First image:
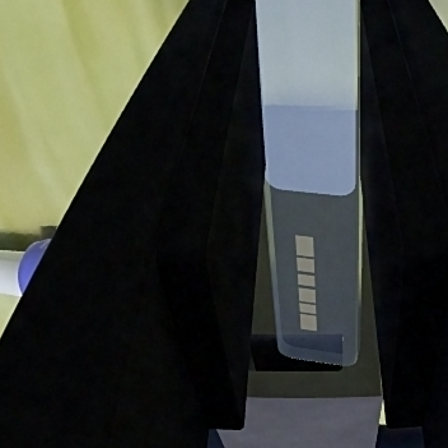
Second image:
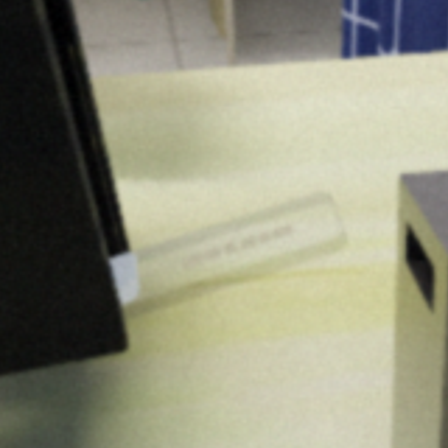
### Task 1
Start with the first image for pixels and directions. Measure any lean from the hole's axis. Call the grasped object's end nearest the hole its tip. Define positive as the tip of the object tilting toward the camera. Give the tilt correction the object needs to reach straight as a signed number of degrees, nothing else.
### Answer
-15
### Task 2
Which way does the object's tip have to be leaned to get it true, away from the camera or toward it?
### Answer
Away
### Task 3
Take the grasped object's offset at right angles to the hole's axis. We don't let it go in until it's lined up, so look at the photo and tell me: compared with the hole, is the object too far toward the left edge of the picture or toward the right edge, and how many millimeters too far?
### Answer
Toward the right edge, 4 mm
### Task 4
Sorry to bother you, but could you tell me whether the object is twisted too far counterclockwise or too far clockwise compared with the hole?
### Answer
Clockwise
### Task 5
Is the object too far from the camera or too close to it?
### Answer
Too close to the camera, by 8 mm.
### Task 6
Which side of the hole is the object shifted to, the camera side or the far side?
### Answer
The camera side, 8 mm.
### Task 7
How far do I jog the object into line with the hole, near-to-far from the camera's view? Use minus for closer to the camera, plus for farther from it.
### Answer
+8 mm
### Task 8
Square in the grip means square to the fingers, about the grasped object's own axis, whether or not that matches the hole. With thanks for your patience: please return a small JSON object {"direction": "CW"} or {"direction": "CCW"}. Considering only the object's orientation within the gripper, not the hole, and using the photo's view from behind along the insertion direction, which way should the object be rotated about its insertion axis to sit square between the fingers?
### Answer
{"direction": "CCW"}
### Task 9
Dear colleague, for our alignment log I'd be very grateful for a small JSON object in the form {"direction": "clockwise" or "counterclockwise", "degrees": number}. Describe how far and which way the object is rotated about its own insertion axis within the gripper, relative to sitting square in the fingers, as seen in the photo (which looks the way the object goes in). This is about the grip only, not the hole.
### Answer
{"direction": "clockwise", "degrees": 14}
